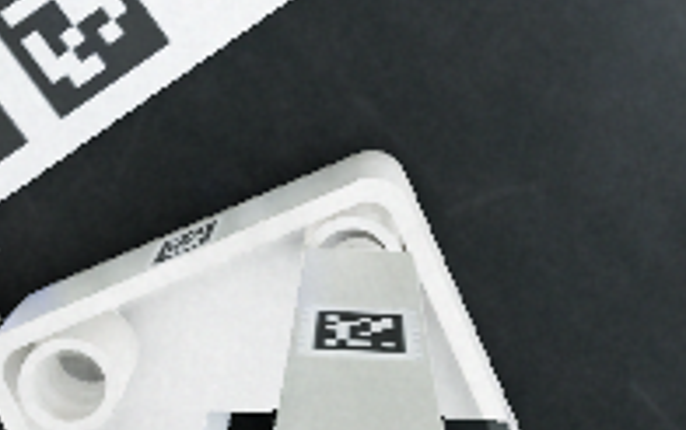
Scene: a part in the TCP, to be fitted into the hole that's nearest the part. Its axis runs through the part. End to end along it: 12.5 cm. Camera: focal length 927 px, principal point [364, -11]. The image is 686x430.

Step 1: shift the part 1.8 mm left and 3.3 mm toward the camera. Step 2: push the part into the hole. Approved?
Not yet. That move goes the wrong way. Swing the part's back end 3° away from the camera, pivoting on its leading end. Shift the part 1.8 mm left and 3.3 mm away from the camera. Then push it straight in.
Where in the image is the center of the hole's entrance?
[352, 265]
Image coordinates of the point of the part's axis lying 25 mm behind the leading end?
[357, 301]
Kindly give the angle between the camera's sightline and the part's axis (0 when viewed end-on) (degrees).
20°
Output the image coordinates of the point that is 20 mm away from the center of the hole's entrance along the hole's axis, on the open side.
[351, 292]
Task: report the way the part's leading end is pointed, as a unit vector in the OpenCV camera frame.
[0.00, -0.06, 1.00]
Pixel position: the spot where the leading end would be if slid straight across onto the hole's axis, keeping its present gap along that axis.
[351, 279]
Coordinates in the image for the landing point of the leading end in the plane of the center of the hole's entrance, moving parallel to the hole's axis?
[357, 255]
